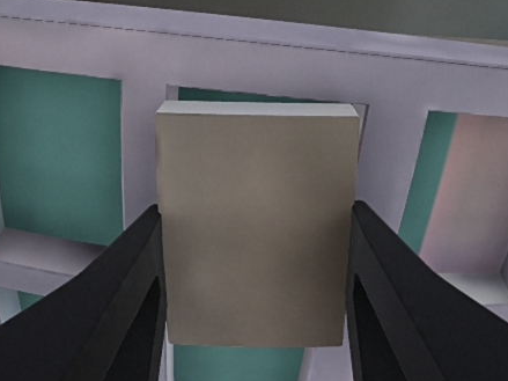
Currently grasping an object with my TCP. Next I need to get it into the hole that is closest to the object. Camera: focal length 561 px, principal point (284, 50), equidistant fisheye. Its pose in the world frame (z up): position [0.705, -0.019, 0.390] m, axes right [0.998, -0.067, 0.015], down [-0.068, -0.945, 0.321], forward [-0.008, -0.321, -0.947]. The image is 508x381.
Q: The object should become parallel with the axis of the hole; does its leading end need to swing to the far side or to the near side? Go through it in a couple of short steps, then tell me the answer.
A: If it were straight, the object would be seen about 36° from end-on
It's seen about 26° from end-on
Its rear end leans 36 - 26 = 10° to the near side, so its leading end points to the far side
So: near side

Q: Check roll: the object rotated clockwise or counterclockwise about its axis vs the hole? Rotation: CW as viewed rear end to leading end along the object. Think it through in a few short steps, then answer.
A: Across its leading end, its midline runs from (167, 219) to (345, 222)
Matched to the hole, that would run from (167, 212) to (344, 229)
So it's rolled about 5° counterclockwise
So: counterclockwise

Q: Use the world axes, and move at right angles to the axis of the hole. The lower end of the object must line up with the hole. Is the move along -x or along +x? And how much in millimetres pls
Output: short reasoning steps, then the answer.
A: Move right ≈ -0.4 mm, along [0.99, -0.13, 0.00]
Move to the far side ≈ 2.0 mm, along [-0.13, -0.99, 0.00]
x: -0.4 × 0.99 + 2.0 × -0.13 = -0.7 mm
So: 0.7 mm -x

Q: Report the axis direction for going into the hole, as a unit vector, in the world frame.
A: [0.00, 0.00, -1.00]

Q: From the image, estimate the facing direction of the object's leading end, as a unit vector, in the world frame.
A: [-0.03, -0.17, -0.98]

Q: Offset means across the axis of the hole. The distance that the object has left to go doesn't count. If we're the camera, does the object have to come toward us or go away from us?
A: away from us

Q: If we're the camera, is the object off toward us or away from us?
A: toward us

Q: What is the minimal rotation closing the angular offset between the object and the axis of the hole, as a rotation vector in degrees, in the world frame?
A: [10, -2, 0]
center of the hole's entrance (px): (255, 210)
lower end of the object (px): (256, 222)
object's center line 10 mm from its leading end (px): (255, 244)
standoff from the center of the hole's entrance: 7.4 mm
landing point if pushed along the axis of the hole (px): (257, 202)
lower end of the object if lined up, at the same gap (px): (254, 229)
